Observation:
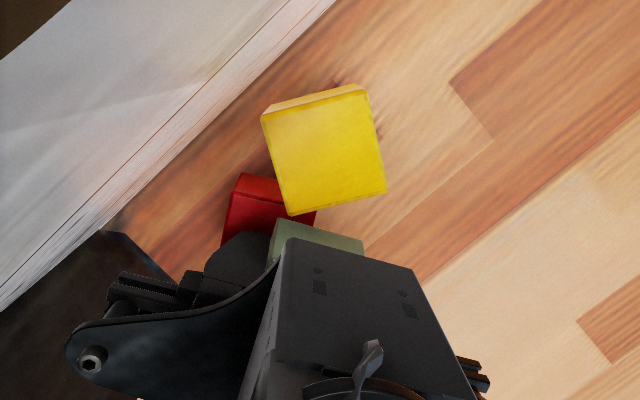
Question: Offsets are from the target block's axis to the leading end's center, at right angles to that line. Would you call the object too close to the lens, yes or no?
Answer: No
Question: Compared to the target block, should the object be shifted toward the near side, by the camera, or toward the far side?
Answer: Toward the near side, 5 mm.
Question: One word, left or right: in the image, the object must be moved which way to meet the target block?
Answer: left
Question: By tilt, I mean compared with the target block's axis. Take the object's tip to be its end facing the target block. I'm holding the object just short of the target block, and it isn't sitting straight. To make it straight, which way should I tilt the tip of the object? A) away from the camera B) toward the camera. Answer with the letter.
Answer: A
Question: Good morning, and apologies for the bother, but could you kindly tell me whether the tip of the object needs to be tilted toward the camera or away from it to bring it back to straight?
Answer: Away
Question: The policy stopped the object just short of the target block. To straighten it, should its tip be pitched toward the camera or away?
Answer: Its tip should be pitched away from the camera.
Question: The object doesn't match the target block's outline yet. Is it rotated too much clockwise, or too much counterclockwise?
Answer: It's rotated too much clockwise.
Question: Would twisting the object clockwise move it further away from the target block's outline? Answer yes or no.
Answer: Yes
